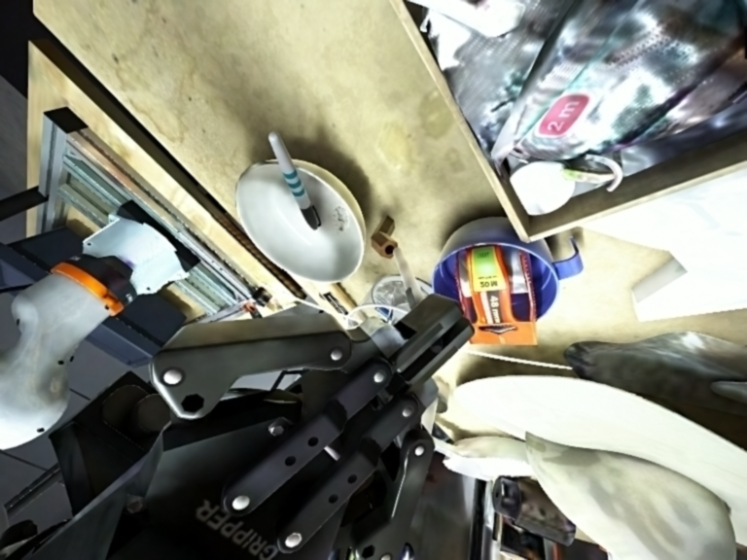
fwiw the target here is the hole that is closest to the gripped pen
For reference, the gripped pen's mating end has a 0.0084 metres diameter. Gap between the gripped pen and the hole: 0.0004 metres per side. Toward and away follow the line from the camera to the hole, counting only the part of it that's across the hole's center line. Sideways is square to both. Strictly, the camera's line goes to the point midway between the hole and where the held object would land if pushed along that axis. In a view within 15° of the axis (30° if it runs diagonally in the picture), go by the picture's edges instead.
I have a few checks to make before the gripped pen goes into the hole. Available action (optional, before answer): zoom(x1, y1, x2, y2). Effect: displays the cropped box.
zoom(340, 200, 440, 300)
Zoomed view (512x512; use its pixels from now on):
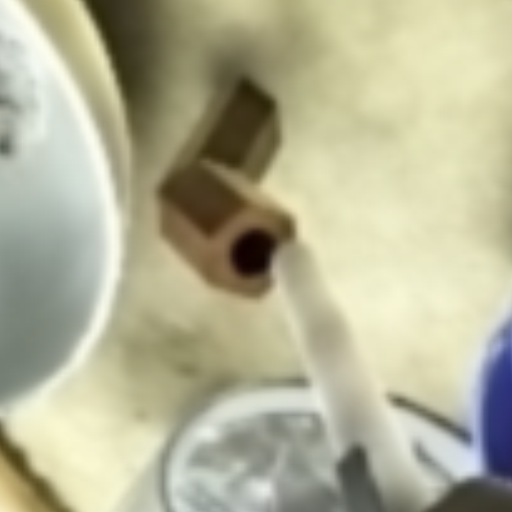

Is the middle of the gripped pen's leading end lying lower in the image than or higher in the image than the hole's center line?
Higher

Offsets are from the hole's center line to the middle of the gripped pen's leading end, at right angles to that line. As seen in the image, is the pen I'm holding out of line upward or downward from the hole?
upward

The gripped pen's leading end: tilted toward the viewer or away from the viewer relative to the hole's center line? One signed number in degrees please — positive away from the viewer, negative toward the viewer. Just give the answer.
18

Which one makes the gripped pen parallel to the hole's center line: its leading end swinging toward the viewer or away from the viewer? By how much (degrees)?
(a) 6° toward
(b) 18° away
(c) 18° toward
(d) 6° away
c

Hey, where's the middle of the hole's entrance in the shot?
(253, 253)

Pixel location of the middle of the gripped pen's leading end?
(295, 263)

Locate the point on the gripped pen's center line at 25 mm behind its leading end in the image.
(313, 307)

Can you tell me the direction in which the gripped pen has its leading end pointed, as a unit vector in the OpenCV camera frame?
[-0.03, -0.37, 0.93]

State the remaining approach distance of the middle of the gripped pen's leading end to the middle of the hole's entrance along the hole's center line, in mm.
13.7 mm

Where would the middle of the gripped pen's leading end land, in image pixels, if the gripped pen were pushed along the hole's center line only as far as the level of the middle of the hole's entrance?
(263, 235)

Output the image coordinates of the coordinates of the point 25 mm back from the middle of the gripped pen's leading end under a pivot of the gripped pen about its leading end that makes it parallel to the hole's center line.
(361, 321)
